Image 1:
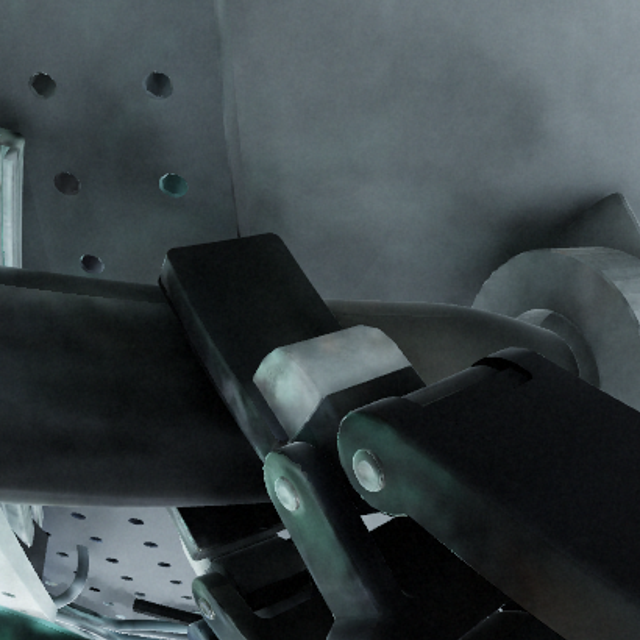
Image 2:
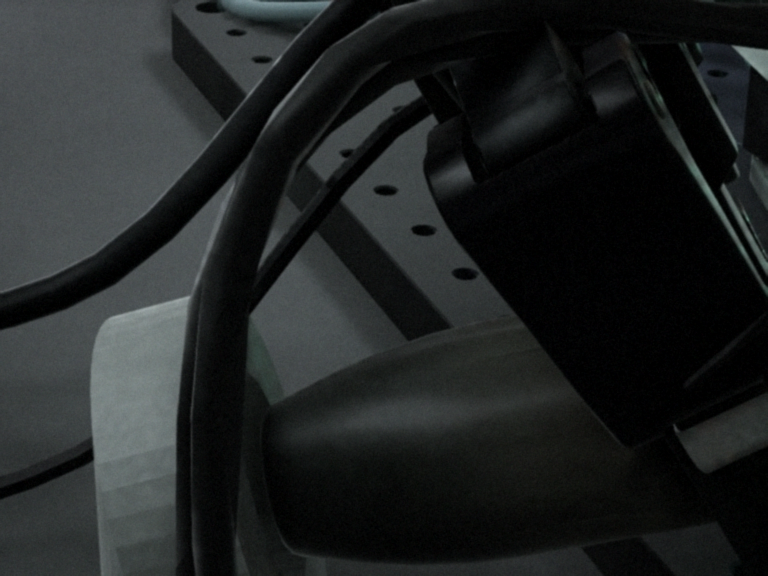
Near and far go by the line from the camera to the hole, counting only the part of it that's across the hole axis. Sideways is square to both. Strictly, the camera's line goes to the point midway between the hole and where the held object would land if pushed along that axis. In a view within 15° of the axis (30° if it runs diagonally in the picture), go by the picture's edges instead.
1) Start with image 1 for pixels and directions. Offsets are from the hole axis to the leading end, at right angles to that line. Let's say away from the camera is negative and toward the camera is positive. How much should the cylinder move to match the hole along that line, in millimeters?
-2.6 mm
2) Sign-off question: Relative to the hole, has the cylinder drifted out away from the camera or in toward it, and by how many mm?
In toward the camera, 2.6 mm
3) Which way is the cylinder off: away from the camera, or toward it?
toward
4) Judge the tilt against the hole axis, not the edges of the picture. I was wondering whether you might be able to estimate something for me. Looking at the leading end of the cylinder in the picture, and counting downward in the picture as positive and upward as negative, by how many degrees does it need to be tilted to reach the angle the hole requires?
-3°
